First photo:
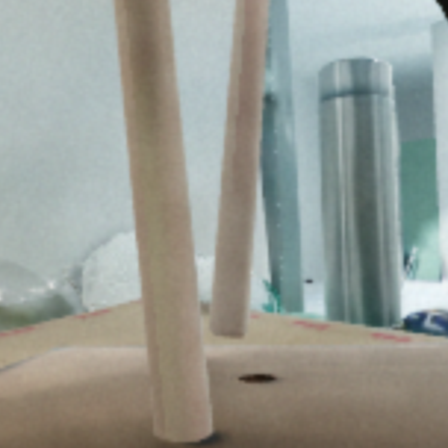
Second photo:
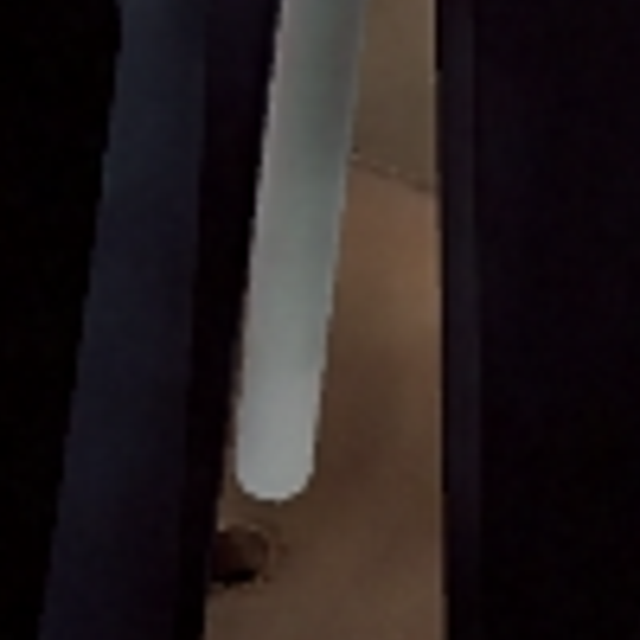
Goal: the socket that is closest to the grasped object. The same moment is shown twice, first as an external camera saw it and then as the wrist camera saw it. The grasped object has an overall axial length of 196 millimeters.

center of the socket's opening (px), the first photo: (257, 378)
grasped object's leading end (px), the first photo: (228, 336)
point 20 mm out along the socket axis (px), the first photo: (251, 206)
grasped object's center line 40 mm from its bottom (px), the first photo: (250, 33)
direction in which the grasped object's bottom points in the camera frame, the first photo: [-0.08, 0.97, -0.24]
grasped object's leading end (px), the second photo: (272, 472)
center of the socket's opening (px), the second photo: (233, 556)
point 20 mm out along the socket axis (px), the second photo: (197, 324)
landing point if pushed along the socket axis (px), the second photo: (279, 523)
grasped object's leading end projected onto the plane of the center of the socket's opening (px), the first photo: (229, 376)
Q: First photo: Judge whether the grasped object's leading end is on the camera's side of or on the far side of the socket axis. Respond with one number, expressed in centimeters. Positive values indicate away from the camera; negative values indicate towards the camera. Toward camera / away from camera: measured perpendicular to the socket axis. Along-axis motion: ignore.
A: 0.2
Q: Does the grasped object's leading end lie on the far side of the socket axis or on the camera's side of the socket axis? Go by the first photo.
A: far side
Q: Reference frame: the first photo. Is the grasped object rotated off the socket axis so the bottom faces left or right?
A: left
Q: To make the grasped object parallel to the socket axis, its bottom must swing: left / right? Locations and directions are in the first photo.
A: right
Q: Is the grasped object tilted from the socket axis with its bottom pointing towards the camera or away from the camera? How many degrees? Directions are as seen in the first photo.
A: towards, 12 deg
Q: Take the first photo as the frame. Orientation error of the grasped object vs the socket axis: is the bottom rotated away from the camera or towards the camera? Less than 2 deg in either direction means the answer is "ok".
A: towards
